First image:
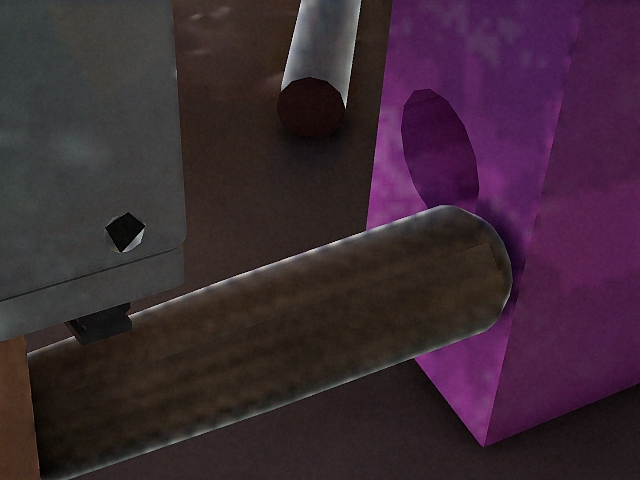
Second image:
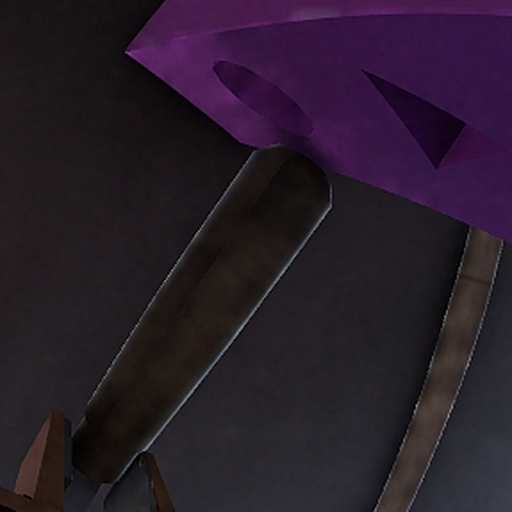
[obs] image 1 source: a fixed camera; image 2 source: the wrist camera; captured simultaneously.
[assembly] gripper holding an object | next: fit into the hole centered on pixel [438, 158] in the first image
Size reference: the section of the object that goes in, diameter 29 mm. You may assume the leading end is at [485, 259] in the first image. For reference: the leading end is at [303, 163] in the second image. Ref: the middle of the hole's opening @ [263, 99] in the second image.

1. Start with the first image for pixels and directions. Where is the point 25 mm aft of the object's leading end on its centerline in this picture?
[388, 294]
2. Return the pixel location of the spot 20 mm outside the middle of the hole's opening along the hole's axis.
[362, 181]
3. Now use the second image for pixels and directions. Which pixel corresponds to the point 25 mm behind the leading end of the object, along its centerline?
[256, 228]
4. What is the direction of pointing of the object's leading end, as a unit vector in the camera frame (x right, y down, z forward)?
[0.56, -0.79, -0.24]
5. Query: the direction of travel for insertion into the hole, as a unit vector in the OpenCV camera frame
[0.58, -0.78, -0.24]
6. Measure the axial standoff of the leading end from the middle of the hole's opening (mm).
3.7
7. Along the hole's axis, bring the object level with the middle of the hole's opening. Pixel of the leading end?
[310, 154]
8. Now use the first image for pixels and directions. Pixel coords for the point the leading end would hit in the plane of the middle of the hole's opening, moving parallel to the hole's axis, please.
[499, 255]
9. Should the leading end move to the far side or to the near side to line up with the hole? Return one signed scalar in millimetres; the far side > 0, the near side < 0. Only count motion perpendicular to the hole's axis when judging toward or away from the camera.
12.6
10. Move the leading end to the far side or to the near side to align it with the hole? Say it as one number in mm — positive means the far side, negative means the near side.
12.6
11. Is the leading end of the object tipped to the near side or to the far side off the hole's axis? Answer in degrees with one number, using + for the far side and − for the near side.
1
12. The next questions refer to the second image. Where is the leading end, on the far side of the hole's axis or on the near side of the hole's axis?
far side
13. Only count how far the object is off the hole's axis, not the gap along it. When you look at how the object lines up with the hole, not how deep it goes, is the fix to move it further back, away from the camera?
No
